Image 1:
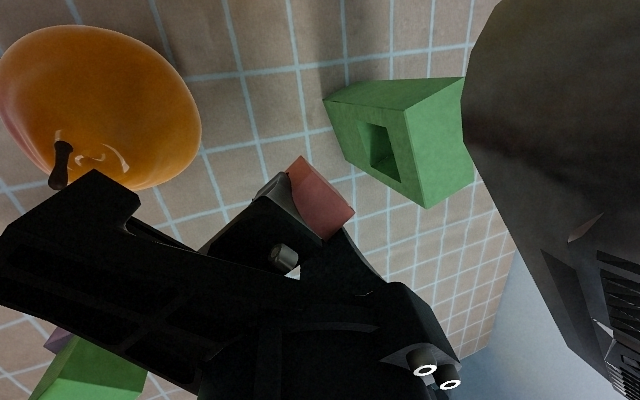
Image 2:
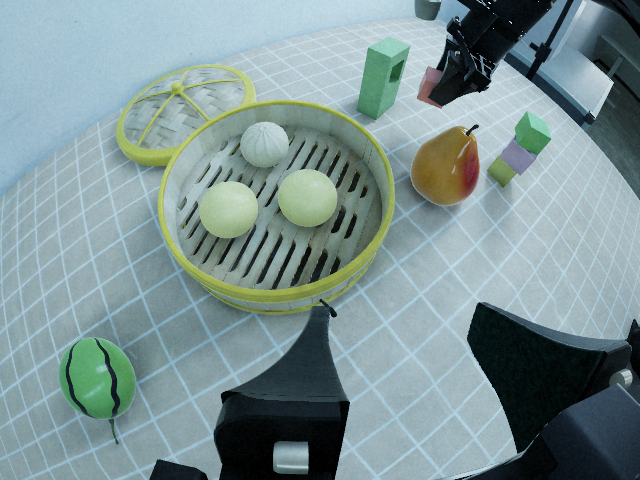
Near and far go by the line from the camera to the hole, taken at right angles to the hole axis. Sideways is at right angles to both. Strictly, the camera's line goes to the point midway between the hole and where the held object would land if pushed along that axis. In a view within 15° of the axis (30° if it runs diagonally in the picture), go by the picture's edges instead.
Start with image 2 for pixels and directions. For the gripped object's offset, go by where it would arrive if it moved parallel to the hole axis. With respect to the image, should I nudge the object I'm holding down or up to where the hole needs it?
down
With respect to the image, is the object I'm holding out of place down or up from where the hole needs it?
up
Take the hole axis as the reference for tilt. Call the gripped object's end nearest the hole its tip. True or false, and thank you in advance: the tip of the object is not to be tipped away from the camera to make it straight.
False
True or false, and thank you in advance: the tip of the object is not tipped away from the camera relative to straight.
True
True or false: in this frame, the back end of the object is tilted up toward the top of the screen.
True
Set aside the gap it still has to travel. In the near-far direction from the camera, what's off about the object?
It's too near the camera.
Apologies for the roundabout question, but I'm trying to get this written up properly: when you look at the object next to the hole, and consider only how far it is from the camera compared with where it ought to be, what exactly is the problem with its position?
It's too close to the camera
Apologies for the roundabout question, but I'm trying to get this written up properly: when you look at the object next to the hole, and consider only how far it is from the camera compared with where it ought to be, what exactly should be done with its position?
Move it farther from the camera
